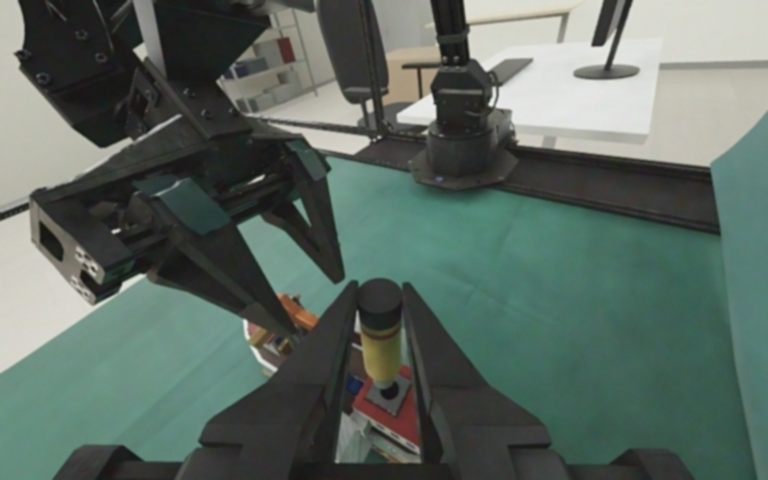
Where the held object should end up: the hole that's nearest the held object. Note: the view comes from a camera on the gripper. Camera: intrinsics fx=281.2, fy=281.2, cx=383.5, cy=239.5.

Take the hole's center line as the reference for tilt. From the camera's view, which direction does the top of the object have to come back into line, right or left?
Left

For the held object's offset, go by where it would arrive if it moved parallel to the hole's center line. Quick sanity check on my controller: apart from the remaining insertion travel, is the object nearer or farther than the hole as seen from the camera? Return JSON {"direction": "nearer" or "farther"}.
{"direction": "nearer"}

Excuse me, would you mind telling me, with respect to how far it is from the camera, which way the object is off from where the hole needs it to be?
Too near the camera
